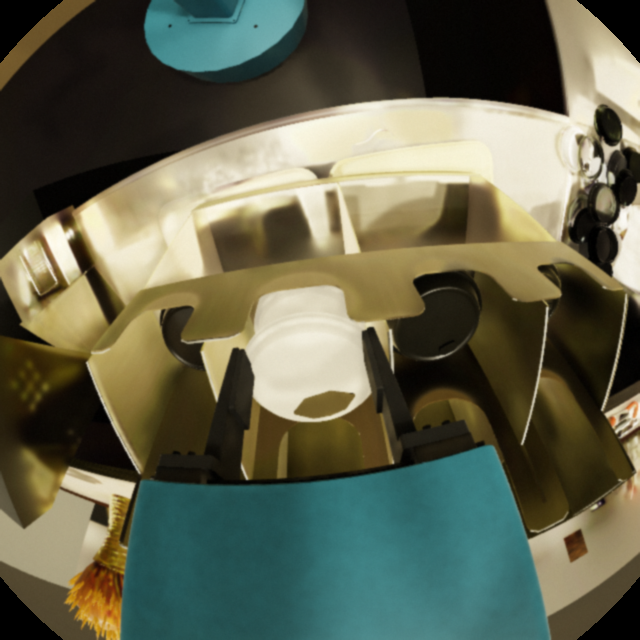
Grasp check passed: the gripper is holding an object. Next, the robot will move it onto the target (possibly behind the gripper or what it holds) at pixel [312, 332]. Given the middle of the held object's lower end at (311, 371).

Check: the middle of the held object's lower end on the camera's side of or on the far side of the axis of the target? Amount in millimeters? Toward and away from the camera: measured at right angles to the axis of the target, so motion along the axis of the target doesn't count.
camera's side, 0.2 mm
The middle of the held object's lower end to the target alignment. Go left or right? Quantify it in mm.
right, 0.3 mm
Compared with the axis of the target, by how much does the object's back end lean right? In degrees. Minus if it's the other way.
2.0
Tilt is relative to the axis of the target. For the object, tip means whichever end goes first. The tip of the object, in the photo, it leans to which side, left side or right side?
left
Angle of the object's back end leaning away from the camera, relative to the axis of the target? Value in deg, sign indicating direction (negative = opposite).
-4.5
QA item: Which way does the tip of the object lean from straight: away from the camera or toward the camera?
The tip leans 4.5° away from the camera.
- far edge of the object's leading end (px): (311, 415)
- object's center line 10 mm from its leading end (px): (311, 382)
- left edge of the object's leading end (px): (242, 371)
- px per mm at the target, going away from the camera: 1.0
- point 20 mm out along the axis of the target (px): (312, 350)
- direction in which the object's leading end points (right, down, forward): [-0.05, -0.52, 0.85]
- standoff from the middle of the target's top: 41.6 mm
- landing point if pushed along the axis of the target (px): (311, 332)
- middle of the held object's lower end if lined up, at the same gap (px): (311, 372)
